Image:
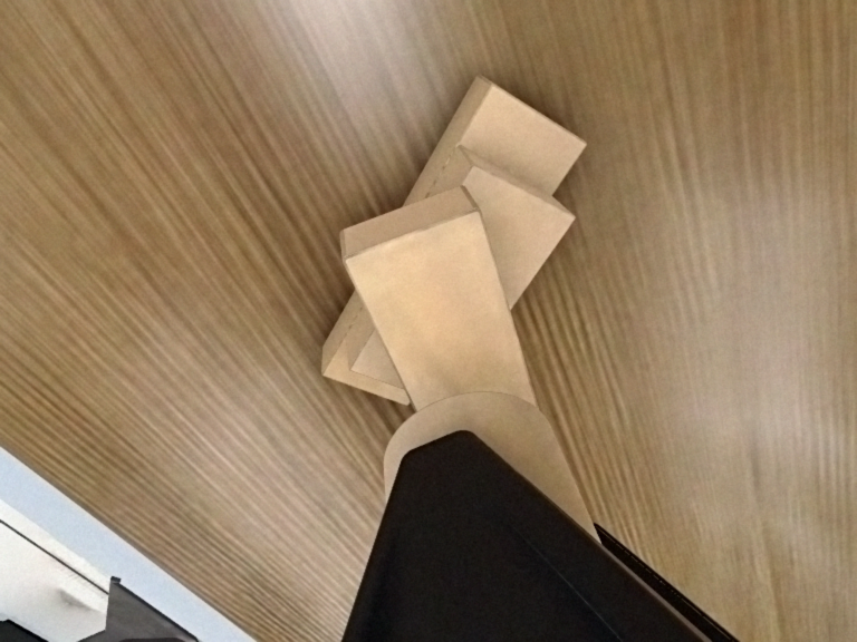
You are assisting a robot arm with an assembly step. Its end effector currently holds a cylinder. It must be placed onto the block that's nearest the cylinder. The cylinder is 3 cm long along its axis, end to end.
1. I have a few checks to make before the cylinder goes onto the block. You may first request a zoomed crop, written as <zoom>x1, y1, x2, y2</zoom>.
<zoom>150, 70, 660, 580</zoom>
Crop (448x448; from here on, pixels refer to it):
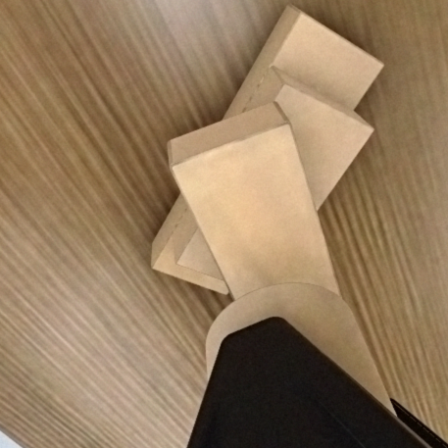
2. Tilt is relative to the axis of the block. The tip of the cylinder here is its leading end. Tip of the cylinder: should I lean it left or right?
Left.
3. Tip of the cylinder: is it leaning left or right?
Right.
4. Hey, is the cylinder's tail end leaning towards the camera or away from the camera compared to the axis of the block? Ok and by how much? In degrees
0°
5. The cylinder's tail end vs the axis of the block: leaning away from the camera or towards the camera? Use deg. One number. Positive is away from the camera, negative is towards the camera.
0
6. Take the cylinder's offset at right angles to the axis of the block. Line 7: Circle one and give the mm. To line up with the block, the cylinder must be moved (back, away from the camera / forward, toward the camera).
Back, away from the camera, 3.4 mm
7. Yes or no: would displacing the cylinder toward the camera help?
No
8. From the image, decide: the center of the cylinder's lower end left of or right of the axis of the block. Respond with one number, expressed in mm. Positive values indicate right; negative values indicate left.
-3.8
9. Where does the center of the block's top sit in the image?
(267, 243)
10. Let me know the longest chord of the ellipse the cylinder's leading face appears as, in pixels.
151
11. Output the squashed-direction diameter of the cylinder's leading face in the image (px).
102
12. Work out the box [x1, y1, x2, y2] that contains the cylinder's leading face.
[205, 281, 353, 387]
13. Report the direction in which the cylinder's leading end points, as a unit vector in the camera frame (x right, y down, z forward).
[-0.12, -0.54, 0.83]
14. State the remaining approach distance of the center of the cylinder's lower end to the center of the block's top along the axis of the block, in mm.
35.5 mm
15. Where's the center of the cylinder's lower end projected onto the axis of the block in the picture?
(302, 344)
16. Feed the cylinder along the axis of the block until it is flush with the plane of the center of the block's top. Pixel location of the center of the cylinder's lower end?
(250, 237)
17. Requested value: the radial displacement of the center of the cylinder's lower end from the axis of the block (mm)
5.1
